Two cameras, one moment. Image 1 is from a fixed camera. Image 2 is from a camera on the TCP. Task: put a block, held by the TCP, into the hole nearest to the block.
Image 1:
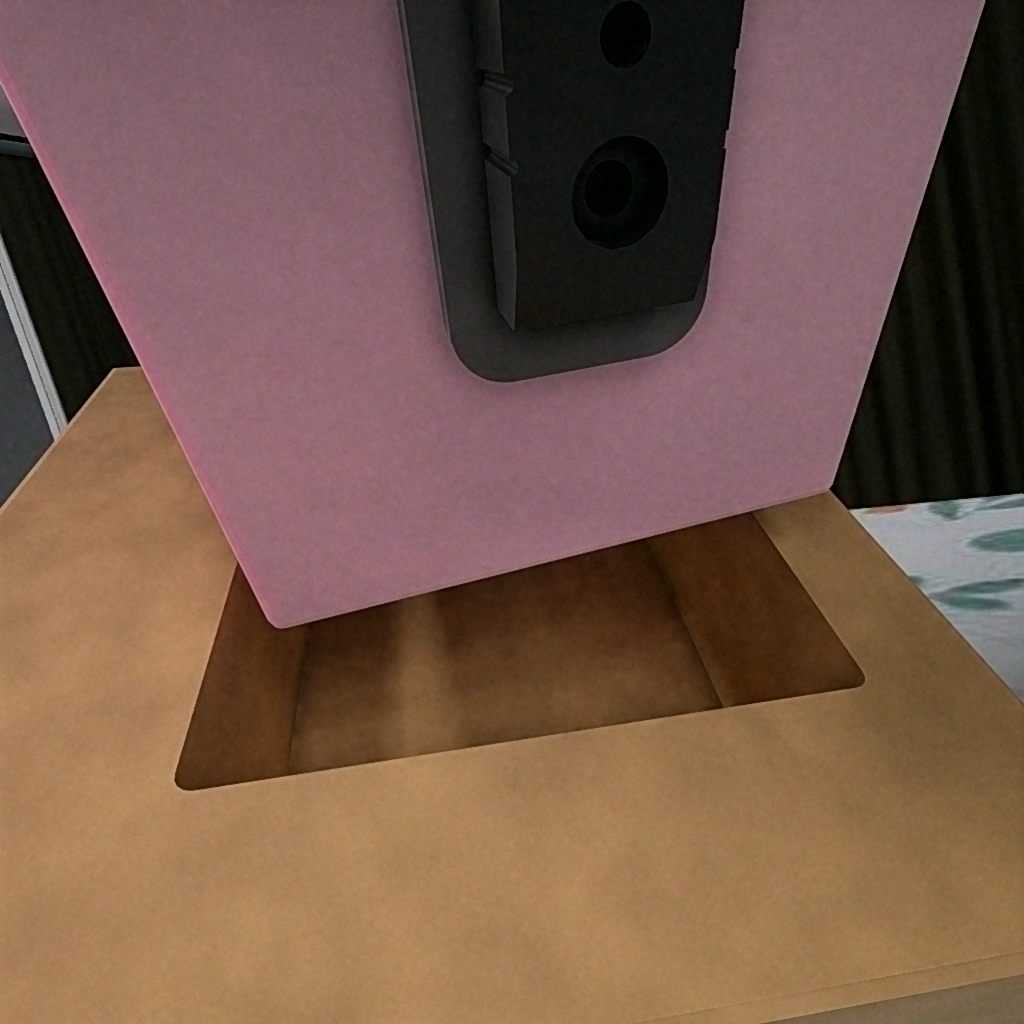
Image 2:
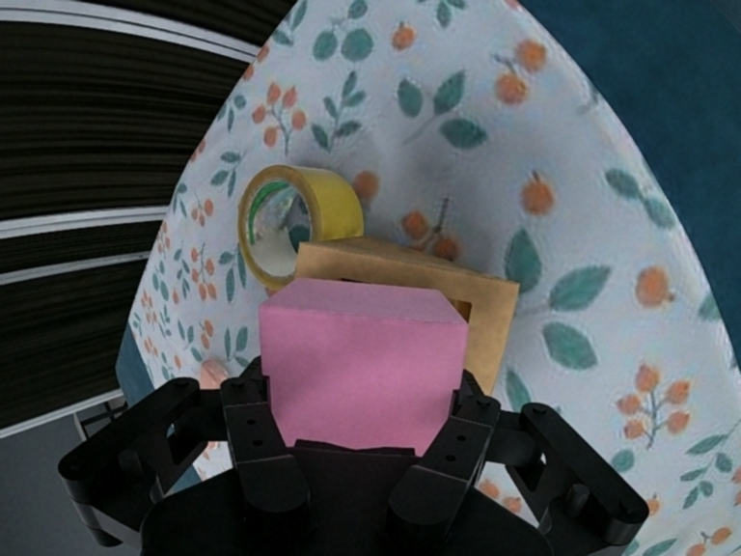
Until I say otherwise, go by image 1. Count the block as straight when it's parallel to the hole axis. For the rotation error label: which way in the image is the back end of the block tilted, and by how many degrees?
Left, 5°
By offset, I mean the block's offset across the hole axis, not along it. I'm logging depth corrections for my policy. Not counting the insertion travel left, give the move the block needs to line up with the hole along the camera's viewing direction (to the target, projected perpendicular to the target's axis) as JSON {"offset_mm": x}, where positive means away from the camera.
{"offset_mm": -17.0}
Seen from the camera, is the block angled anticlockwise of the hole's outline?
Yes
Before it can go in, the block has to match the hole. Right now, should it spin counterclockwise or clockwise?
clockwise
